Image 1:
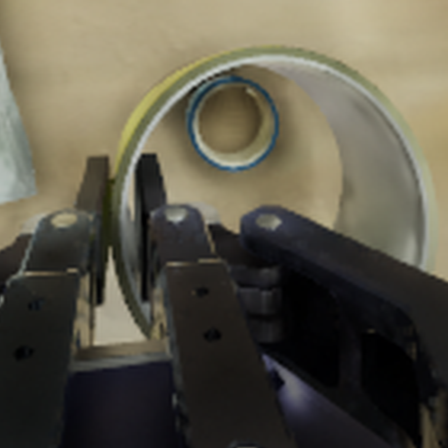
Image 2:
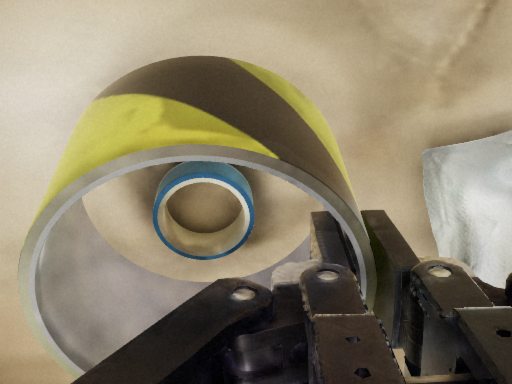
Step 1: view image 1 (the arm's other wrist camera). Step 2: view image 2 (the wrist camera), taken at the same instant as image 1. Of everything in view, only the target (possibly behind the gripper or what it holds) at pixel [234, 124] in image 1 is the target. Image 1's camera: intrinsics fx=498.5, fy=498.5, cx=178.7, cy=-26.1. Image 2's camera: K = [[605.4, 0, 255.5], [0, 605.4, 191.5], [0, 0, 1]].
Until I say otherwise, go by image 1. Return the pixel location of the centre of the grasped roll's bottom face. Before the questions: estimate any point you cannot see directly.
(236, 173)
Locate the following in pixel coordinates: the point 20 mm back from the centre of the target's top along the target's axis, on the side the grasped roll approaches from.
(246, 134)
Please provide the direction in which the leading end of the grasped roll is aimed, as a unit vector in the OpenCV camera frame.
[-0.10, 0.19, 0.98]
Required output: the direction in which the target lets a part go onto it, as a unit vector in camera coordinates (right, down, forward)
[-0.10, 0.12, 0.99]
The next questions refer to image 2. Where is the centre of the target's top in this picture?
(203, 218)
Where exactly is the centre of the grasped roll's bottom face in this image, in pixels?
(205, 186)
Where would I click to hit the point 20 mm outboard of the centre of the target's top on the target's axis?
(202, 251)
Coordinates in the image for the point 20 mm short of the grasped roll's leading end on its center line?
(203, 223)
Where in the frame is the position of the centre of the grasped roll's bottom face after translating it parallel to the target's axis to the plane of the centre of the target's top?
(205, 176)
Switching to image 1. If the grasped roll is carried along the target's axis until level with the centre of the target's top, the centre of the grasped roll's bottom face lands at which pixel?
(232, 168)
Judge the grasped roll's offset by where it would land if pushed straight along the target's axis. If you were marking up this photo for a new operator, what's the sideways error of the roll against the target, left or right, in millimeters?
Left, 1.1 mm
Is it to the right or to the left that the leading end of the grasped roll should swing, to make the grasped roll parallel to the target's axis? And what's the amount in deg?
0°
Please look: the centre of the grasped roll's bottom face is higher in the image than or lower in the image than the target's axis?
Lower
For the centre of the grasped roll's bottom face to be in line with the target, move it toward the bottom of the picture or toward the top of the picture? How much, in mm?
16.0 mm up
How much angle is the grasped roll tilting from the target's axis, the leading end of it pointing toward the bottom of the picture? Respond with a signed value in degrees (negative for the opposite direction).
4
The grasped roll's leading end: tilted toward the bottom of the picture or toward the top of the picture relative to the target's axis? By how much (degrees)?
4° down
